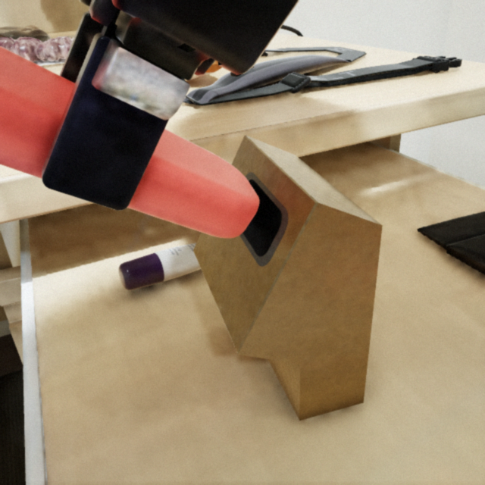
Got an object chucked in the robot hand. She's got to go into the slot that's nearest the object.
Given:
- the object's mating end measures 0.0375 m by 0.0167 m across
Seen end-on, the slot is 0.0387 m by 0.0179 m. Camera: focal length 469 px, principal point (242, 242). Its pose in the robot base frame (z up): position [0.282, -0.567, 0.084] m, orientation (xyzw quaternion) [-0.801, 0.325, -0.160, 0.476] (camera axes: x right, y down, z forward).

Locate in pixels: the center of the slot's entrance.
(254, 215)
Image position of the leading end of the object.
(245, 205)
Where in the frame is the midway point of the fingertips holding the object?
(78, 164)
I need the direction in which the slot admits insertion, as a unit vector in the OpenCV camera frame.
[0.86, 0.24, 0.44]
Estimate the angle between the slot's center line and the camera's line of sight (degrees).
63°
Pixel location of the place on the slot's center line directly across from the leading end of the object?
(238, 209)
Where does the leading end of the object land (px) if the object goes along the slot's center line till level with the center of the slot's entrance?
(261, 211)
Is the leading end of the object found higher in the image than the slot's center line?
yes
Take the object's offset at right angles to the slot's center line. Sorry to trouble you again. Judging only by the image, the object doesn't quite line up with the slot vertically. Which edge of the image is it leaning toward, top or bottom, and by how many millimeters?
Top, 2 mm
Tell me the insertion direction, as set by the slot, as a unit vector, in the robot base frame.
[0.80, -0.37, -0.48]
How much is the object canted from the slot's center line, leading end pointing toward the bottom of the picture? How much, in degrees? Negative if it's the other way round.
4
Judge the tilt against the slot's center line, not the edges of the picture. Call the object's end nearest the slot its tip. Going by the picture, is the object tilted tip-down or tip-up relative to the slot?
tip-down
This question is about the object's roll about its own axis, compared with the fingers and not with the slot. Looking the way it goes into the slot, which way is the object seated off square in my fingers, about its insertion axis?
Clockwise
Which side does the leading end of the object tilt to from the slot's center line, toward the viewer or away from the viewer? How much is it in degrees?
away, 5°
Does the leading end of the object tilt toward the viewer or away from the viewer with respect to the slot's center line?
away
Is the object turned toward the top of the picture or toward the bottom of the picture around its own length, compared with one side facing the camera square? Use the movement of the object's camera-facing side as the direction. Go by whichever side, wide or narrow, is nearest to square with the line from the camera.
down
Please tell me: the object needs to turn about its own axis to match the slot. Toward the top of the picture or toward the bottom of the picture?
up
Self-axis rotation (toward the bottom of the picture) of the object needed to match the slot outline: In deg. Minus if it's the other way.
-6
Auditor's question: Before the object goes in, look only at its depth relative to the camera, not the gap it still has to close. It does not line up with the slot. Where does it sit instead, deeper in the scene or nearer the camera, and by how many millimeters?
Nearer the camera, 4 mm
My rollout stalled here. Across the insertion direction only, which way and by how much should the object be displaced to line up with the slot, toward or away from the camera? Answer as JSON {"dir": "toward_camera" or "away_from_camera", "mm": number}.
{"dir": "away_from_camera", "mm": 4}
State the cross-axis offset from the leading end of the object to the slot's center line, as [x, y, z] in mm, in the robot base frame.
[0.0, 3.5, -2.7]
